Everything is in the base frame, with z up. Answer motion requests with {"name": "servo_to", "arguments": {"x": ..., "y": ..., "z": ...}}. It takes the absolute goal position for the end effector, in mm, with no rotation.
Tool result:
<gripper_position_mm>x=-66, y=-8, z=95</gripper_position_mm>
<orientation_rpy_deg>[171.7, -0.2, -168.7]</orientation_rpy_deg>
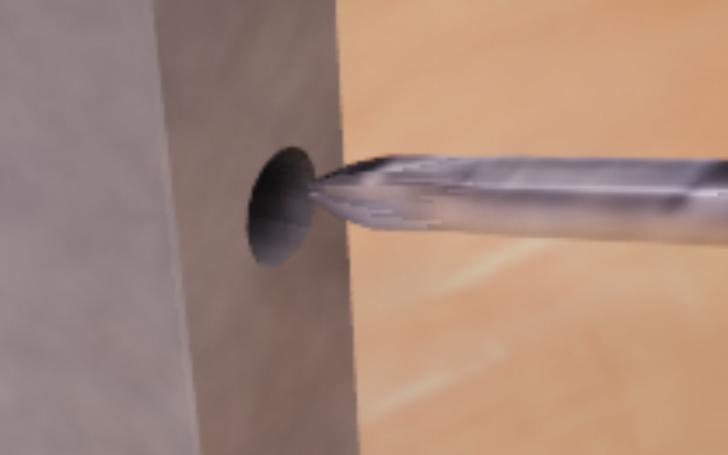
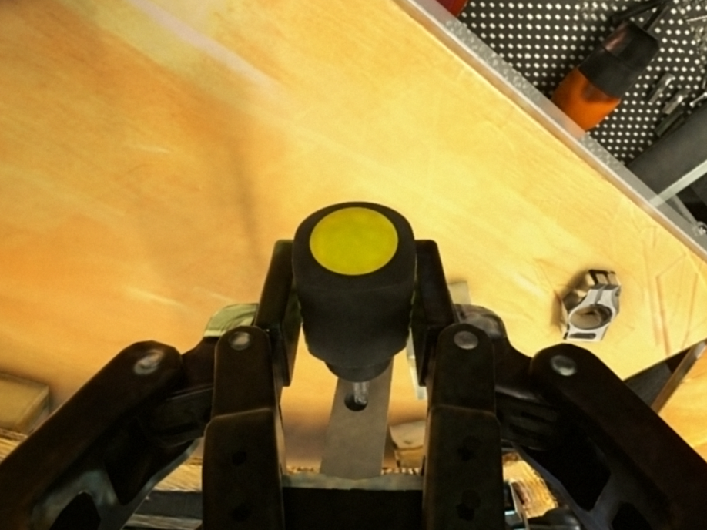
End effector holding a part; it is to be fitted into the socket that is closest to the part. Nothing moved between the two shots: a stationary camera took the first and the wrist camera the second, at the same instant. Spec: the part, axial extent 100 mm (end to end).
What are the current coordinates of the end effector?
x=-66, y=-8, z=95
